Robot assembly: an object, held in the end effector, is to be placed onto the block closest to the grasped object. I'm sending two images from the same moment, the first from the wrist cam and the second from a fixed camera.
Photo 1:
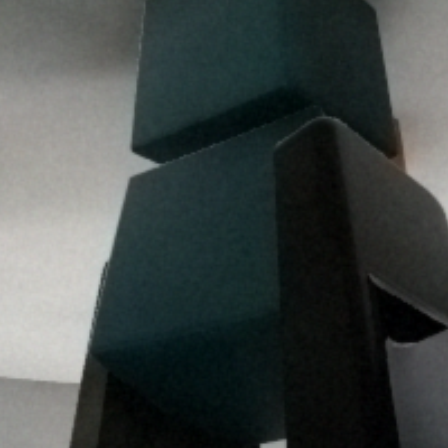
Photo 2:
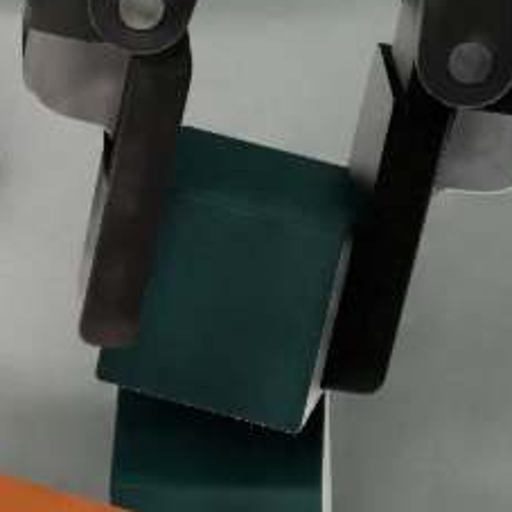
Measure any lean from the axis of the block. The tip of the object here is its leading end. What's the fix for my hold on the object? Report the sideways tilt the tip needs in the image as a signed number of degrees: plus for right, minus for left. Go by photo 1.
-2°

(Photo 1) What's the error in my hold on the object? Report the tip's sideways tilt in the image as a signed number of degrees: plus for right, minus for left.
2°

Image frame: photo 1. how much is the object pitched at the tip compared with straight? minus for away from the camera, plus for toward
-23°

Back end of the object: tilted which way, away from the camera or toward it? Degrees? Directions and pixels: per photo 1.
Toward the camera, 23°

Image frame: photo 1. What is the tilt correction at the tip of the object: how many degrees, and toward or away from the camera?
23° toward the camera

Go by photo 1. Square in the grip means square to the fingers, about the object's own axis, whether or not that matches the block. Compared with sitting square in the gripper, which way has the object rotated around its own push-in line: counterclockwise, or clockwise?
It has rotated clockwise, by 15 degrees.

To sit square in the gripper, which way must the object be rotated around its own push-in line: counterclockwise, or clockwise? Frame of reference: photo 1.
It must be rotated counterclockwise, by 15 degrees.

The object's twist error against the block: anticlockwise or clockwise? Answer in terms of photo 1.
The twist error is clockwise.

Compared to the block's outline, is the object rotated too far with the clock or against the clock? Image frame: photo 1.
with

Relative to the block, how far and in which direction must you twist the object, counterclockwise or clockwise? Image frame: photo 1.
Twist it 11° counterclockwise.
